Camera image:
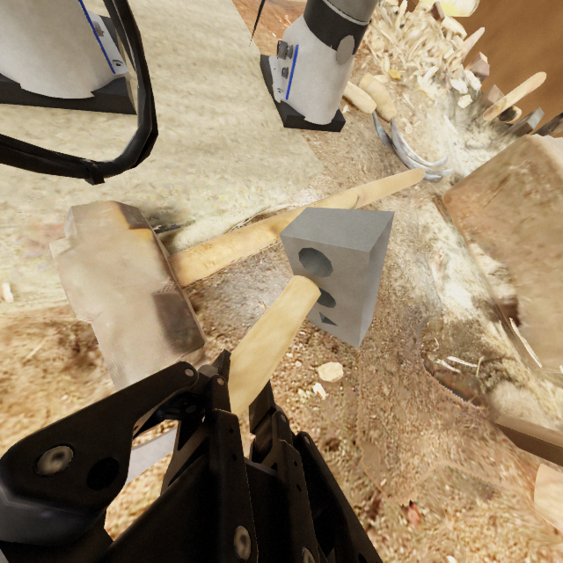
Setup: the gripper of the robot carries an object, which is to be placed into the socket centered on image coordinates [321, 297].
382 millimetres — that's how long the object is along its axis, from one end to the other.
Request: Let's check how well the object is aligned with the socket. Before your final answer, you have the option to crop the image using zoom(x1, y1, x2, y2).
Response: zoom(190, 190, 420, 420)
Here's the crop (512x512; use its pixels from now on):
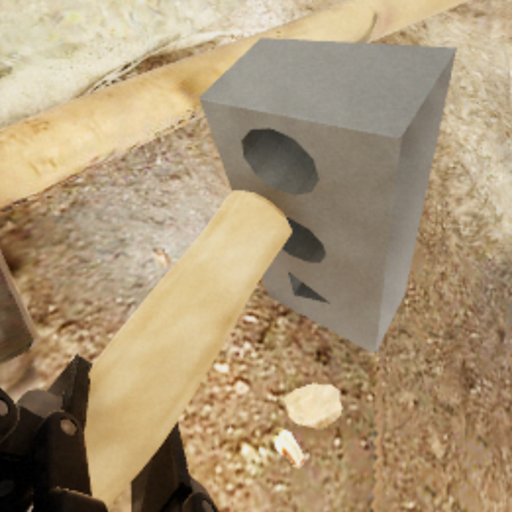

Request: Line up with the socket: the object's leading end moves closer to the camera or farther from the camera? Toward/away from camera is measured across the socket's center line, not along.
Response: farther

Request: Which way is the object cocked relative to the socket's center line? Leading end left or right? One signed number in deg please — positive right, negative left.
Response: -2

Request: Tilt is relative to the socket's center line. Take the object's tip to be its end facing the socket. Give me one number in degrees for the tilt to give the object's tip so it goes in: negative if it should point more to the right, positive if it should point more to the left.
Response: -2°

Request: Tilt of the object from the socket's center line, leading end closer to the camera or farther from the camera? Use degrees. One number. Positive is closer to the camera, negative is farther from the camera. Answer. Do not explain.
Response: 4

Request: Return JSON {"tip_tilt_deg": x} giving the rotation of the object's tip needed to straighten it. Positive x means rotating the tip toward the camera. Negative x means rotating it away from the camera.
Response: {"tip_tilt_deg": -4}

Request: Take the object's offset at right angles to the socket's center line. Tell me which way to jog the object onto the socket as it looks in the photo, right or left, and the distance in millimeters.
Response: Right, 19.5 millimeters

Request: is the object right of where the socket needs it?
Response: no
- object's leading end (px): [261, 211]
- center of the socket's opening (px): [293, 239]
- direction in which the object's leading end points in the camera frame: [0.58, -0.75, 0.32]
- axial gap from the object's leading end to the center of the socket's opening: 9.6 mm
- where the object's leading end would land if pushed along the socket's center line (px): [272, 196]
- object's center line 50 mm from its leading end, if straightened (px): [191, 302]
